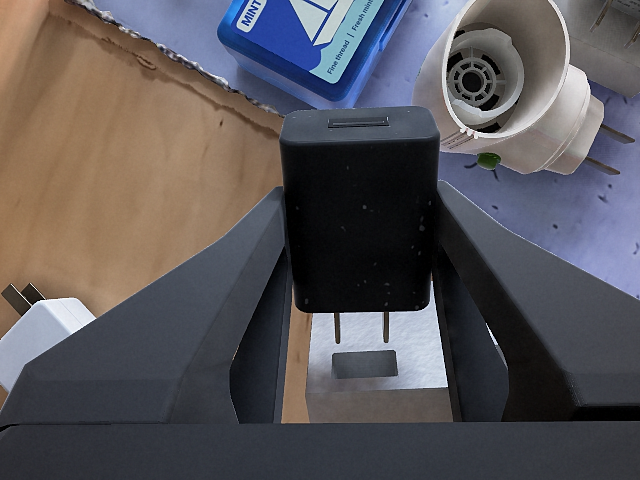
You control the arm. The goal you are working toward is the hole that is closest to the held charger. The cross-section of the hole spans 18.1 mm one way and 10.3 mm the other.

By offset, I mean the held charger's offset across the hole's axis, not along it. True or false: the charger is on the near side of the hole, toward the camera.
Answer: True
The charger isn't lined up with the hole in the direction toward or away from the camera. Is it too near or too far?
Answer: Too near
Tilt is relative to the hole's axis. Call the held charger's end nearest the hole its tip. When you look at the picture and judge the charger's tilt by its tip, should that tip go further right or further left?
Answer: The tip should go further right.
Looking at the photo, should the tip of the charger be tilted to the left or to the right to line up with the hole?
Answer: To the right.
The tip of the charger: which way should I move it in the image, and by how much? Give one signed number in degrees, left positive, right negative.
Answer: -3.3°
